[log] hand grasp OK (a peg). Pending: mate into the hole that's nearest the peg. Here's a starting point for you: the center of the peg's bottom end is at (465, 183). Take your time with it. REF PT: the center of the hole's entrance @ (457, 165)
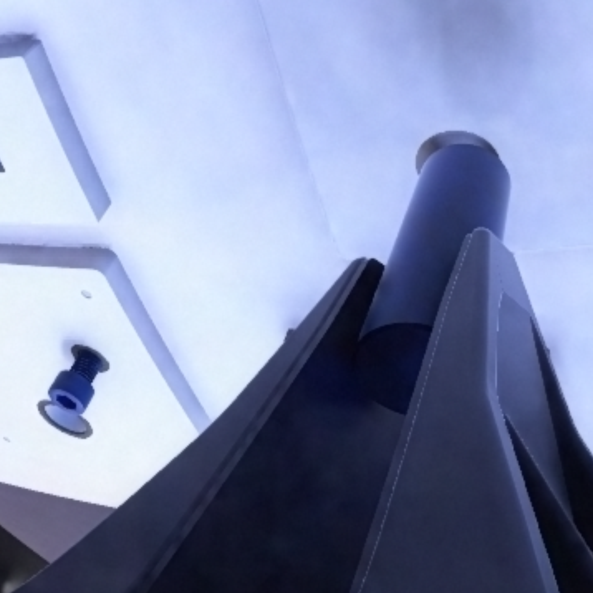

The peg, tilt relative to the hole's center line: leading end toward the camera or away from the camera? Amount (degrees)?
away, 9°

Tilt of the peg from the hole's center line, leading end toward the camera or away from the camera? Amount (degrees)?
away, 9°

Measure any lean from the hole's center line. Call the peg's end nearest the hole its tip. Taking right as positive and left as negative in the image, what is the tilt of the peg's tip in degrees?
3°

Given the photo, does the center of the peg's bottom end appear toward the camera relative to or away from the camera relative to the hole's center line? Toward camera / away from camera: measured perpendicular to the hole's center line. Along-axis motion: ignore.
toward

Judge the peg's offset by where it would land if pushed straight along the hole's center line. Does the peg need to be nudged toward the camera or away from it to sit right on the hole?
Away from it

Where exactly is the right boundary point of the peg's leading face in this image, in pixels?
(510, 191)

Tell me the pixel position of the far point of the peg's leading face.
(459, 221)

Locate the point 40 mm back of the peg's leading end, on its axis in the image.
(427, 327)

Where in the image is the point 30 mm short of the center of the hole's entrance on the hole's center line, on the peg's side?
(441, 270)

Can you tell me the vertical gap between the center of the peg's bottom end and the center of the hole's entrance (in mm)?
20 mm

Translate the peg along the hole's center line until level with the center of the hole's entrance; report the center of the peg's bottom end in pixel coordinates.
(474, 120)
